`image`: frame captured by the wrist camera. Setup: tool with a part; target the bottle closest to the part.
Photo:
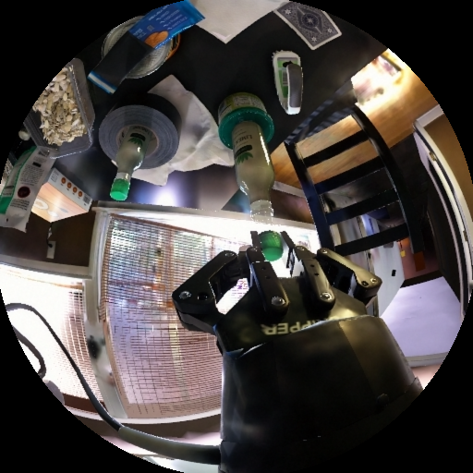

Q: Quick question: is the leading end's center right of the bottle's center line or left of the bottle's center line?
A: Right
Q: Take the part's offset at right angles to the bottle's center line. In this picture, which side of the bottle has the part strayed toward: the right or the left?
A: It has strayed toward the right.
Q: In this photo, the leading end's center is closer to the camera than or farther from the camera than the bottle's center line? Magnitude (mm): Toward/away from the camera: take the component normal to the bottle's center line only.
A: Hard to tell from this view: probably between 14.0 mm closer and 1.0 mm farther. I'd look again from closer, or from another side.
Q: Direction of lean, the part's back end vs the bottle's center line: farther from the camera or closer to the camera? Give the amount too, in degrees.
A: 24° closer
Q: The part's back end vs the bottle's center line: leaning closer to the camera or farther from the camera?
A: Closer
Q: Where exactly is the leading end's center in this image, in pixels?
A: (268, 238)
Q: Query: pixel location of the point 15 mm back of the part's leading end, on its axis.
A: (270, 250)
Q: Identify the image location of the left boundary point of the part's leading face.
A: (255, 240)
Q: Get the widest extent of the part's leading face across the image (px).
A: 25
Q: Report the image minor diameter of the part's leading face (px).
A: 16
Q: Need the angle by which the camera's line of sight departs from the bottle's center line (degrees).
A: 72
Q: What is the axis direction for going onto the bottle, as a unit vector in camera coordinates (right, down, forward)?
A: [-0.08, -0.95, 0.29]
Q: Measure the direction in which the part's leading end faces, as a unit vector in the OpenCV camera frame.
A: [0.00, -0.76, 0.65]
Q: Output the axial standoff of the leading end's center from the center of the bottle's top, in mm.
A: 9.6
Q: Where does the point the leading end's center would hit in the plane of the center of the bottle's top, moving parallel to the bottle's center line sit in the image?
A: (266, 229)
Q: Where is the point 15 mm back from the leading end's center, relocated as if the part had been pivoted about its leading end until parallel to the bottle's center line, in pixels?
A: (270, 252)
